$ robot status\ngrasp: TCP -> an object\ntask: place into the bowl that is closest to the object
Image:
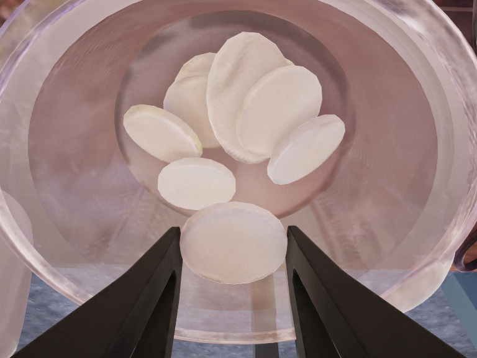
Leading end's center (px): (233, 241)
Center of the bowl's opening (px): (232, 233)
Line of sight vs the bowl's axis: 48 degrees
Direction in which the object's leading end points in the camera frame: [-0.05, -0.60, 0.80]
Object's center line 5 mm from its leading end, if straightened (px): (233, 251)
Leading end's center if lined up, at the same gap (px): (231, 238)
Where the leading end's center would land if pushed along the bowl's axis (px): (234, 236)

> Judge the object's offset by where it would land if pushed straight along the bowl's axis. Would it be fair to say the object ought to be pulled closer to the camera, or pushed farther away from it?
pulled

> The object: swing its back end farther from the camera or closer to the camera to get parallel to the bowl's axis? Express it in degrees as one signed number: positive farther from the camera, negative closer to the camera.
0

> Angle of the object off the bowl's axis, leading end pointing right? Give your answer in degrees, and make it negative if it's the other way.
-3
